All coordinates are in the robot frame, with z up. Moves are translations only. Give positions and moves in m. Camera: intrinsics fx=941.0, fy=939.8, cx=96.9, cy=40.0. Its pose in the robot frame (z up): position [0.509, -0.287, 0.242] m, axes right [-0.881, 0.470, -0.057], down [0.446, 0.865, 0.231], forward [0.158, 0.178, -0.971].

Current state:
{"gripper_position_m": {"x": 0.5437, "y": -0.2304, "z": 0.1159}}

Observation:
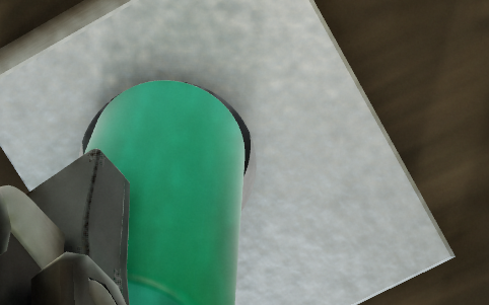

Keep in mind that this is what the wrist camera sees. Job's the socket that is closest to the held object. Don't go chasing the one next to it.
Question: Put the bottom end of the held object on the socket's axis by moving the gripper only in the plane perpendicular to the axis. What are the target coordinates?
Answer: {"x": 0.5460, "y": -0.2263, "z": 0.1159}

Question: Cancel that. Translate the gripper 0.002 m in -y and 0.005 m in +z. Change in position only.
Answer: {"x": 0.0000, "y": -0.0020, "z": 0.0050}
